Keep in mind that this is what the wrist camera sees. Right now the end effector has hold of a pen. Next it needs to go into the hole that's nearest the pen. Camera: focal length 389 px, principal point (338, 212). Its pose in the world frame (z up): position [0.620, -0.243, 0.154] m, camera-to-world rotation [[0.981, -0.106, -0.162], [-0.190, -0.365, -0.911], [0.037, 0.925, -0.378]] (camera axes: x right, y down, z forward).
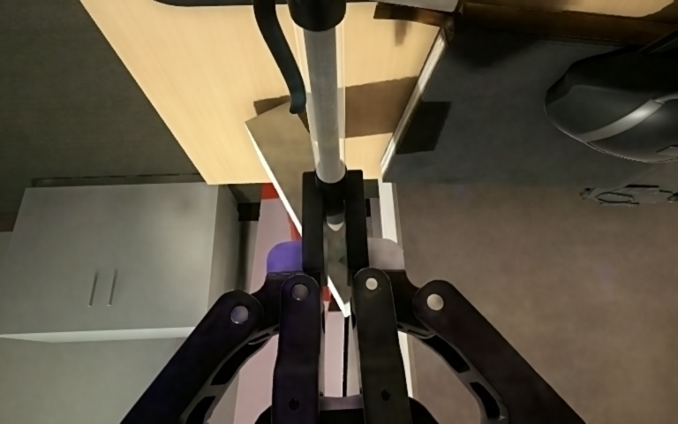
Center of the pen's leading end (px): (335, 227)
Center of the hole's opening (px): (350, 251)
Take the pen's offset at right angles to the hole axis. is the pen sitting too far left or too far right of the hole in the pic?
too far left
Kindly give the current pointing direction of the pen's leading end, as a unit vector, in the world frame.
[-0.17, -0.99, 0.00]
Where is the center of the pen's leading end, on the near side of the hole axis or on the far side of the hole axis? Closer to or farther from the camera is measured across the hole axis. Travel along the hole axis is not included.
Far side
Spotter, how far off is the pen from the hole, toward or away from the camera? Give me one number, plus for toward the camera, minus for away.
-4 mm
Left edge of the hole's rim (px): (334, 252)
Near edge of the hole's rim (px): (351, 266)
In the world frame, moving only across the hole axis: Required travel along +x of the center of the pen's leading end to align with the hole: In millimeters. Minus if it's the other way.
6
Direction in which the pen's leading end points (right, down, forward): [0.02, 0.38, 0.93]
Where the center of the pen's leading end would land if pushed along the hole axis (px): (337, 243)
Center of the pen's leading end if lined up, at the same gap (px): (350, 235)
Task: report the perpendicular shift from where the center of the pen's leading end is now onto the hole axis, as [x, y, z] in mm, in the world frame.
[6.2, -1.0, 4.4]
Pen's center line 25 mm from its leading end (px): (333, 205)
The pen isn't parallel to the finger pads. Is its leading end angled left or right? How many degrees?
0°
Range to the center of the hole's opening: 20.2 cm
